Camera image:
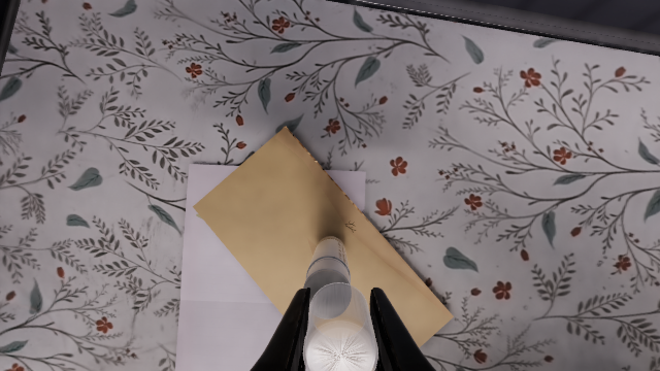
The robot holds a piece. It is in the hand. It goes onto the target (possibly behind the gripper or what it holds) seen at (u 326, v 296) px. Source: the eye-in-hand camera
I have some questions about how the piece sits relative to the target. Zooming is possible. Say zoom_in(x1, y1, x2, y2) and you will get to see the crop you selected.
zoom_in(280, 250, 400, 370)
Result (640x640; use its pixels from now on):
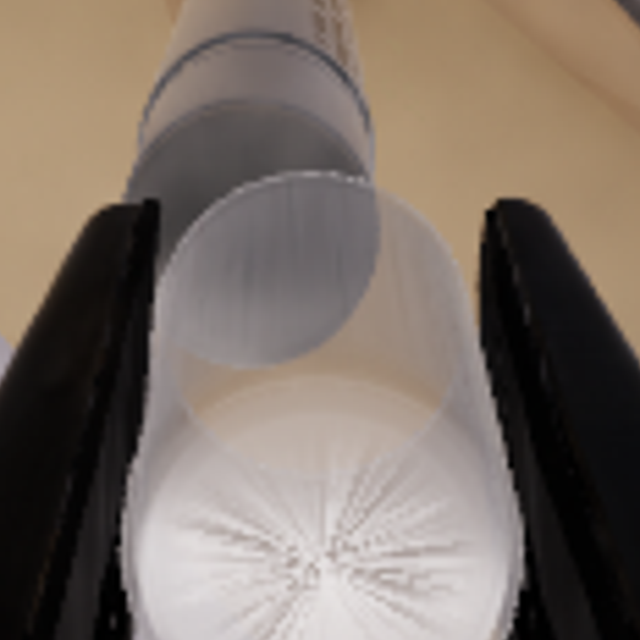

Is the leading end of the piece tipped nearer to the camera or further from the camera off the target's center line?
Nearer

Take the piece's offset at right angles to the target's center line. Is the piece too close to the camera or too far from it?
Too far
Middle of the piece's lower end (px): [313, 326]
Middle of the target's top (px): [247, 249]
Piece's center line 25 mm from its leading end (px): [322, 563]
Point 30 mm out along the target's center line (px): [230, 459]
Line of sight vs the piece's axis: 31°
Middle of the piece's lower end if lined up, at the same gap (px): [245, 276]
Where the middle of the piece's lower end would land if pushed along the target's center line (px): [312, 296]
